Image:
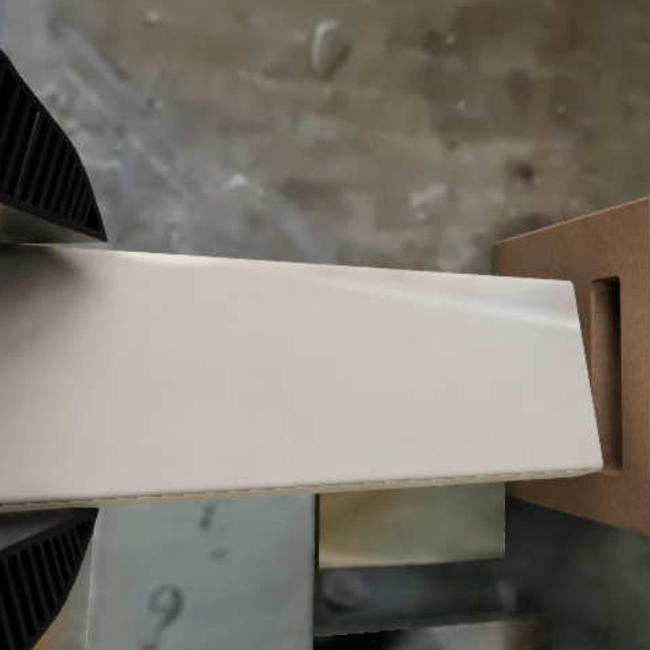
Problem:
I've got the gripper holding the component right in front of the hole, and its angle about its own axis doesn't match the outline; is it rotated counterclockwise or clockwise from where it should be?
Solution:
It's rotated 14° counterclockwise from where it should be.
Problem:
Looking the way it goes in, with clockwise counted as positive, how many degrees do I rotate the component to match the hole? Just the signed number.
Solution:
+14
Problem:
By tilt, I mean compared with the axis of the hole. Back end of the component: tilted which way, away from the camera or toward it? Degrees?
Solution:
Toward the camera, 11°
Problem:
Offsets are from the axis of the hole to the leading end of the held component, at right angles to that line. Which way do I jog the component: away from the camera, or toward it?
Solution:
away
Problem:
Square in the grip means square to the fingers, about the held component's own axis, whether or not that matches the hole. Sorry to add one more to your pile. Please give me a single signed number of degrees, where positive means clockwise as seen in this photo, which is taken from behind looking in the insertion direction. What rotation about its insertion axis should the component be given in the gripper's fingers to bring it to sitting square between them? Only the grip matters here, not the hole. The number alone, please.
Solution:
15
